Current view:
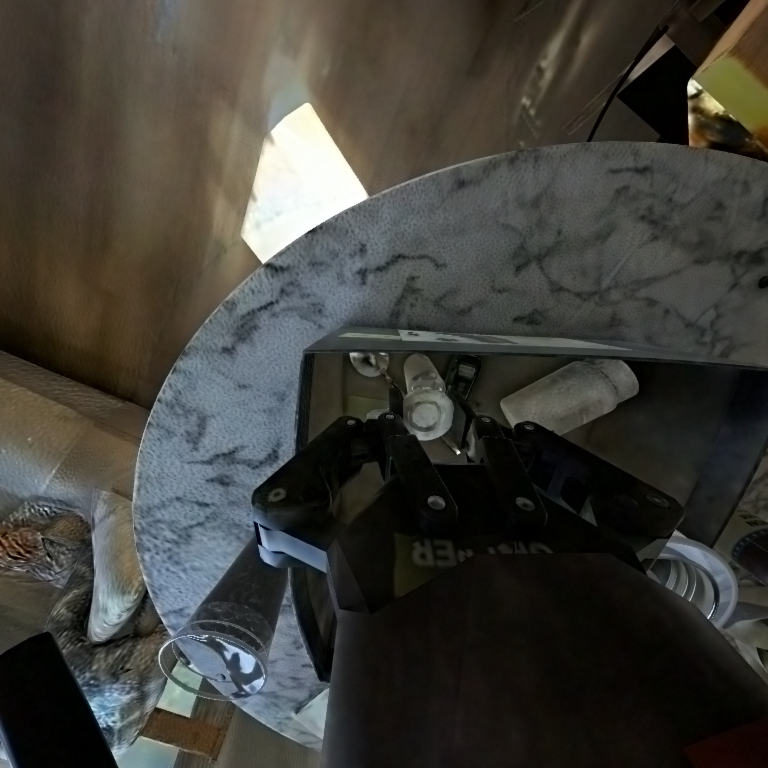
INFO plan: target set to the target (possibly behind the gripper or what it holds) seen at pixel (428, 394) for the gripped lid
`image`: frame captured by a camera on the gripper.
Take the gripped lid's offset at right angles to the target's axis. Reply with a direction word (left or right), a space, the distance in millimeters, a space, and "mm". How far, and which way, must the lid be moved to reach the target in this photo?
right 5.9 mm
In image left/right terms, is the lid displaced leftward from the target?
Yes
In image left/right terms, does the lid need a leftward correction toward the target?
No
